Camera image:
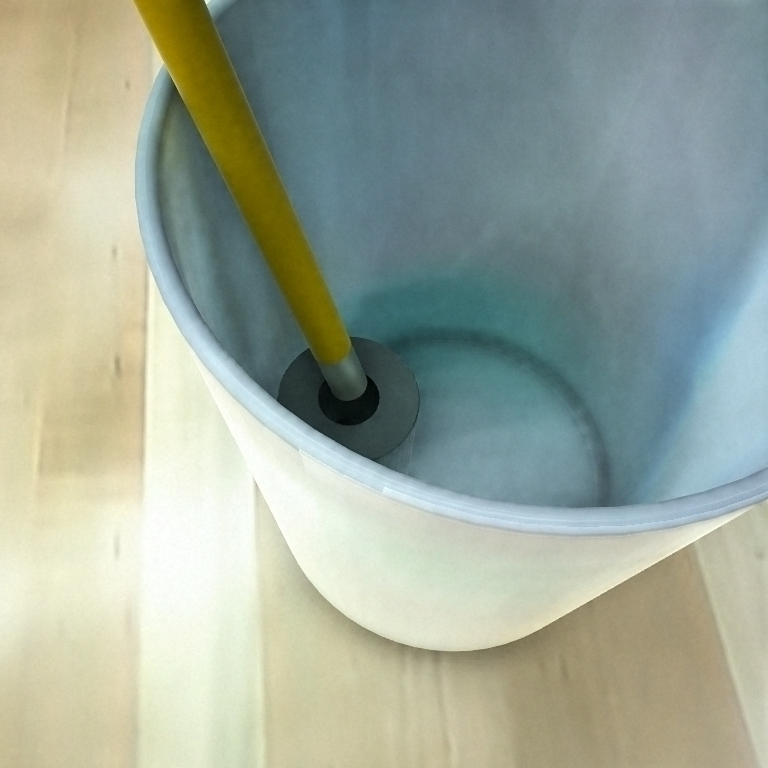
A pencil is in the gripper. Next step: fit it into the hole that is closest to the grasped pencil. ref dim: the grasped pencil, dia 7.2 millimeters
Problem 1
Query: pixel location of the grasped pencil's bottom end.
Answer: (351, 389)
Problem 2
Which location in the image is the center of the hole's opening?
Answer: (348, 397)
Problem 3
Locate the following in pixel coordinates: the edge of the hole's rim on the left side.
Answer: (317, 397)
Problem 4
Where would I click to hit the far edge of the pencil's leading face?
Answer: (352, 376)
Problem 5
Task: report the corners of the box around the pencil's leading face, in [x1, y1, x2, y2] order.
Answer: [336, 376, 367, 403]
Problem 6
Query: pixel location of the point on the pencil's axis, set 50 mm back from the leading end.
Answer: (268, 213)
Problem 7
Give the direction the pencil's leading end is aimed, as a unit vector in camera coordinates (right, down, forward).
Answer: [0.21, 0.51, 0.83]
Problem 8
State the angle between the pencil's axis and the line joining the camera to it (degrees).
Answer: 34 degrees
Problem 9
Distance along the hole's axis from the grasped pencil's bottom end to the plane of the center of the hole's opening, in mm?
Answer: 3.6 mm
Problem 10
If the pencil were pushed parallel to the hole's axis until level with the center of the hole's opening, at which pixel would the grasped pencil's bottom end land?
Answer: (351, 398)
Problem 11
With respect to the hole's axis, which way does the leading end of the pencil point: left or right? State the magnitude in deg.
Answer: Right, 14 degrees
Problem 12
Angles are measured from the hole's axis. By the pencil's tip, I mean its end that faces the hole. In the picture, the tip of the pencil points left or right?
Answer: right
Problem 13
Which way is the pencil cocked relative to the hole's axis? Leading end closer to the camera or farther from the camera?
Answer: Closer
